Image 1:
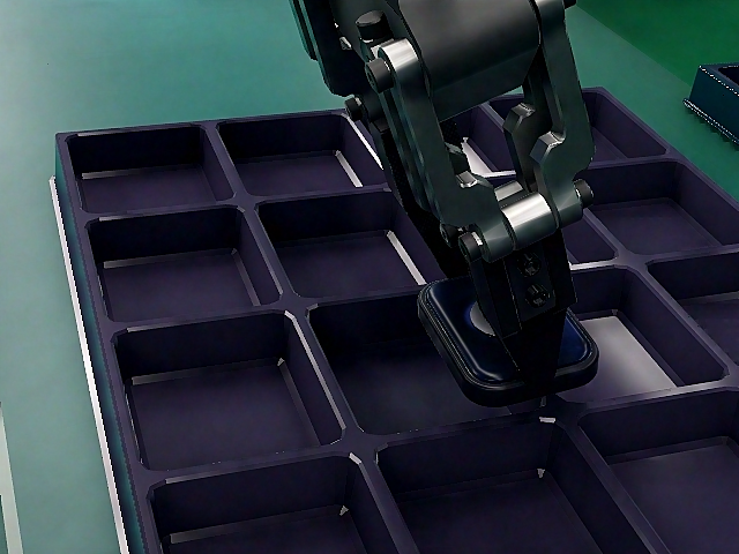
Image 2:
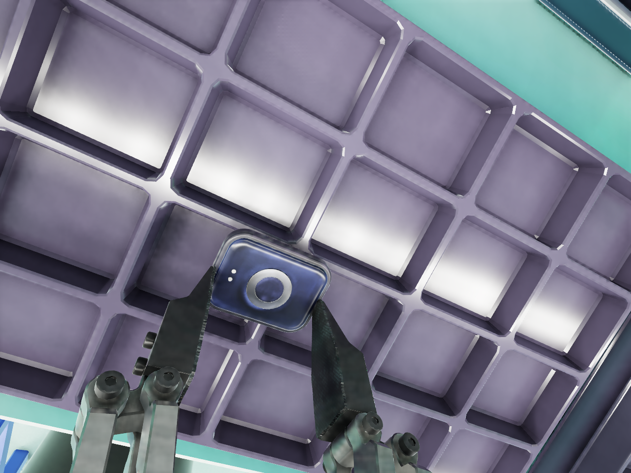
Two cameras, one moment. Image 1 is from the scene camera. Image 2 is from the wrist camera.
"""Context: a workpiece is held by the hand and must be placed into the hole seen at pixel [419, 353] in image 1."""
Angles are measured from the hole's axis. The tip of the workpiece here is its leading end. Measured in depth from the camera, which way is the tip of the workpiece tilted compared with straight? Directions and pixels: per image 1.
Away from the camera
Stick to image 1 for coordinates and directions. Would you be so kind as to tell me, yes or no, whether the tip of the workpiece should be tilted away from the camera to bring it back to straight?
No
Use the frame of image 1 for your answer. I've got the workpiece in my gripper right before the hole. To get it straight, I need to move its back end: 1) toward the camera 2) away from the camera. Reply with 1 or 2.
2
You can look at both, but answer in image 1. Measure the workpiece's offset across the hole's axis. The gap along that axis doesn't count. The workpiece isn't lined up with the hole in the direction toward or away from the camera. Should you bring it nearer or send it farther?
Farther
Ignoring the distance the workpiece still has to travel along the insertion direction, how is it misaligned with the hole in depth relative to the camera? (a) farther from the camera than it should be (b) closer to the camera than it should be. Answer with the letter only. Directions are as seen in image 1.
b
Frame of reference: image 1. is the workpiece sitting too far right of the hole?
yes
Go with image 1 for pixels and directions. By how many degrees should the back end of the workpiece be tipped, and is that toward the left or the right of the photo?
4°, toward the right.
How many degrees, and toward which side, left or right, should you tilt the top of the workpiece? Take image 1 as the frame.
4 degrees, right
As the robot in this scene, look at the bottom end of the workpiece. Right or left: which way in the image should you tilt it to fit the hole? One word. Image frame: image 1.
left
